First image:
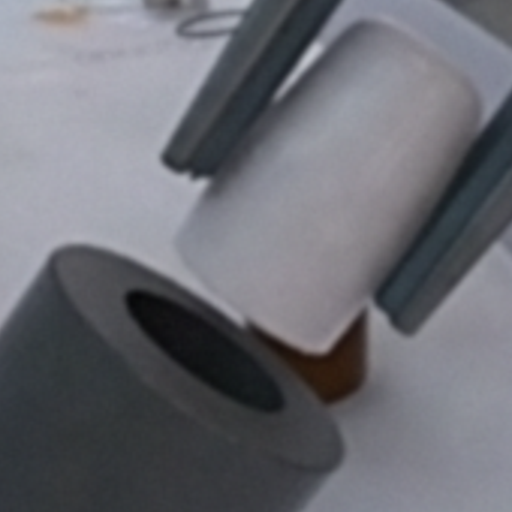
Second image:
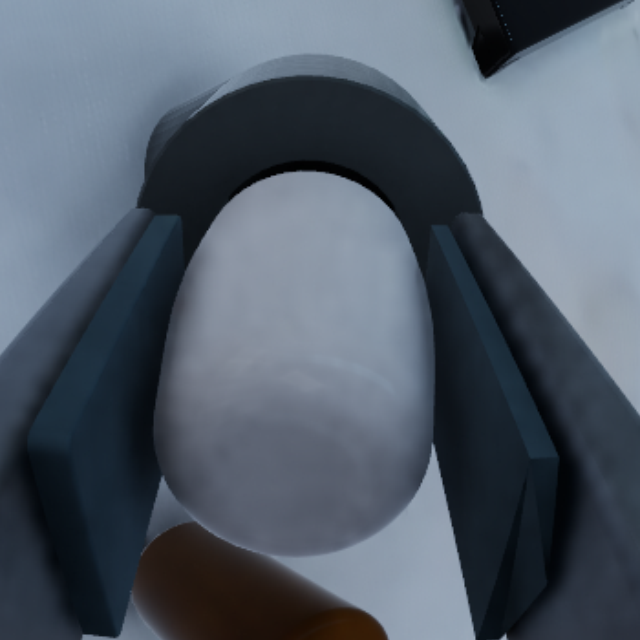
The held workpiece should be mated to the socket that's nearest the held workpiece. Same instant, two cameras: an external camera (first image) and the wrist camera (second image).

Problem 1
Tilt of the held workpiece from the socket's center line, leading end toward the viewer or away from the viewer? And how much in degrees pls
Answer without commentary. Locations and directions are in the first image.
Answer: 1.6° away
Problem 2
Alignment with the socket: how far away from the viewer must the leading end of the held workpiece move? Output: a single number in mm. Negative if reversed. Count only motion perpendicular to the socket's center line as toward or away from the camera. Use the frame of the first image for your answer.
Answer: +2.2
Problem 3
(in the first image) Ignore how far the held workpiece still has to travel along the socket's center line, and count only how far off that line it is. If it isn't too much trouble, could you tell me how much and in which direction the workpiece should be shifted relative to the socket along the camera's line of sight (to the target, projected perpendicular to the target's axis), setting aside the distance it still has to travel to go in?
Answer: 2.2 mm away from the camera
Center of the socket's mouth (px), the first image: (206,349)
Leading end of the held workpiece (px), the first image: (250,292)
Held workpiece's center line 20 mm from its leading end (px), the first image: (330,188)
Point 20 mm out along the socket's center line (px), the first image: (282,248)
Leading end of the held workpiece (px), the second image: (306,275)
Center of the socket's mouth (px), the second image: (308,257)
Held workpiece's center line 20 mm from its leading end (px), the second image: (301,342)
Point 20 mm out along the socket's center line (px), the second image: (305,316)
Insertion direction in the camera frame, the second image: [0.04, -0.40, 0.92]
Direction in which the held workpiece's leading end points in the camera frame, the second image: [0.05, -0.37, 0.93]
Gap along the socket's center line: 12.0 mm
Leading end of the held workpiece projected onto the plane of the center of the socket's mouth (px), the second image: (308,244)
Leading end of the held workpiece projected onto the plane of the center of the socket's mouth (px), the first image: (204,352)
